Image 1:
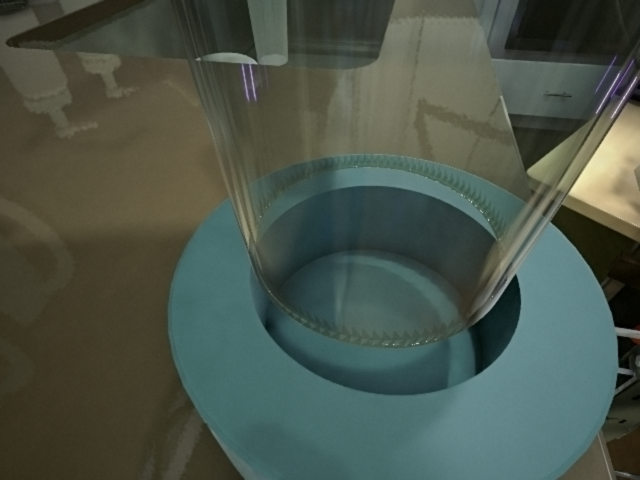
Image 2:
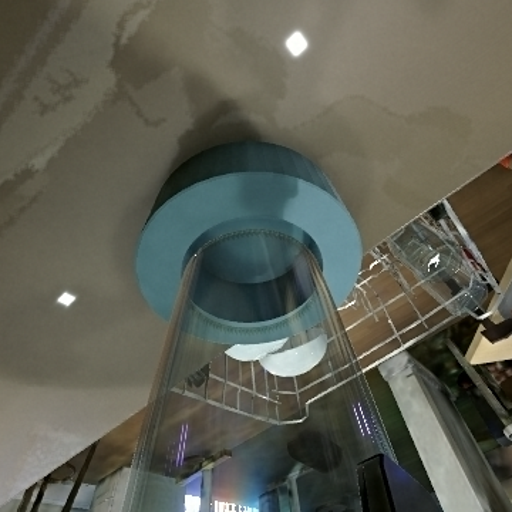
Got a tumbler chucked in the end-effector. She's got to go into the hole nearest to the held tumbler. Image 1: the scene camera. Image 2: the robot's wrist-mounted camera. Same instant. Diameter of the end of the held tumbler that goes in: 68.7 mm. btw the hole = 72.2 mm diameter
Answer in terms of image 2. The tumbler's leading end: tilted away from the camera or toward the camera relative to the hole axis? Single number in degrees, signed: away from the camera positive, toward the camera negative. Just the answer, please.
0
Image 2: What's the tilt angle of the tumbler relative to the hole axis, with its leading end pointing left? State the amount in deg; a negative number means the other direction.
0
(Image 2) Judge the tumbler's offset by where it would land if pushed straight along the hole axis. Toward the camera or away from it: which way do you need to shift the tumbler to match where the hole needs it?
Away
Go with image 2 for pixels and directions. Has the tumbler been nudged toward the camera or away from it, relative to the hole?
Toward it
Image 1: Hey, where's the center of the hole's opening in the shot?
(380, 264)
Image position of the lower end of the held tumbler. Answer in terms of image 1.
(374, 235)
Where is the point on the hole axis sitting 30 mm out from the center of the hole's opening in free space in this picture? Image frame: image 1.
(394, 174)
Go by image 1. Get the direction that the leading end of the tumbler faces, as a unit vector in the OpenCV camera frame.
[0.02, 0.71, 0.71]
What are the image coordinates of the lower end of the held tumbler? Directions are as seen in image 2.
(253, 284)
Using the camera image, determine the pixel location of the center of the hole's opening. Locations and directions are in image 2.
(254, 275)
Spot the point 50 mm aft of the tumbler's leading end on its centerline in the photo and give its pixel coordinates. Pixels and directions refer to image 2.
(260, 384)
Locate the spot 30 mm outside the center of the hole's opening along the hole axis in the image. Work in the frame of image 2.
(257, 322)
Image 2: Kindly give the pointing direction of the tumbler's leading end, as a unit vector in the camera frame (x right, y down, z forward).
[-0.13, -0.55, 0.83]
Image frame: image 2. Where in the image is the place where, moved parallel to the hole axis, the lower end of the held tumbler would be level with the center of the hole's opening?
(252, 271)
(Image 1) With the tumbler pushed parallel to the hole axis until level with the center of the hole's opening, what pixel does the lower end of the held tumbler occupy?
(371, 259)
